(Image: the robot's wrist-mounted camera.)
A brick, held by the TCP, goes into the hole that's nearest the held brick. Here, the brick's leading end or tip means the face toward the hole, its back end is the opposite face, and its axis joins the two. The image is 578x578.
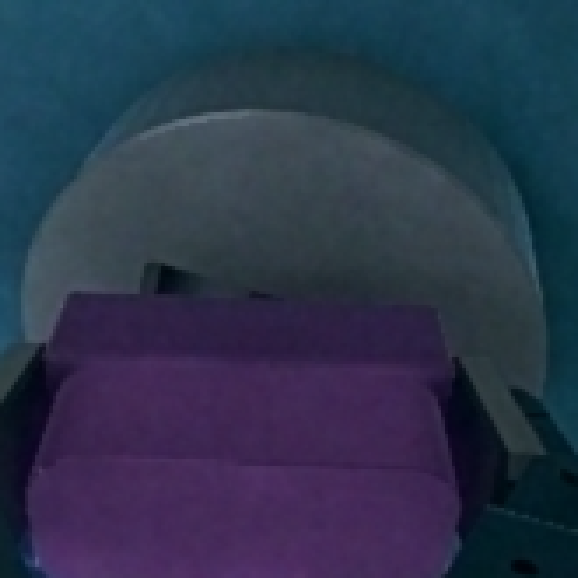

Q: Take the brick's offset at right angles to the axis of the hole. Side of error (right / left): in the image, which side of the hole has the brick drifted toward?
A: Left
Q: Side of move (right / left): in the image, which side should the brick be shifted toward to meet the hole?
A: Right
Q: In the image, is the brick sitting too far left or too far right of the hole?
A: Left
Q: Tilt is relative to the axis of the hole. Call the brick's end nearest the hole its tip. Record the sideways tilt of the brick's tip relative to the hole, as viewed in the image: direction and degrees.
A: Left, 8.2°
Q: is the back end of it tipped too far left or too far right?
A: right
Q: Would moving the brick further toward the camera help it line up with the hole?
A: No
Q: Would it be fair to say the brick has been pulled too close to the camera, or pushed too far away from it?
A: pulled
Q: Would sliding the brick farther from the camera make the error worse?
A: No
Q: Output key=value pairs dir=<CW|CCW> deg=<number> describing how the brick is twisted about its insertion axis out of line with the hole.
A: dir=CCW deg=11.1
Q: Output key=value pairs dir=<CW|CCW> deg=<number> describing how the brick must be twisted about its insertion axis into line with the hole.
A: dir=CW deg=11.1
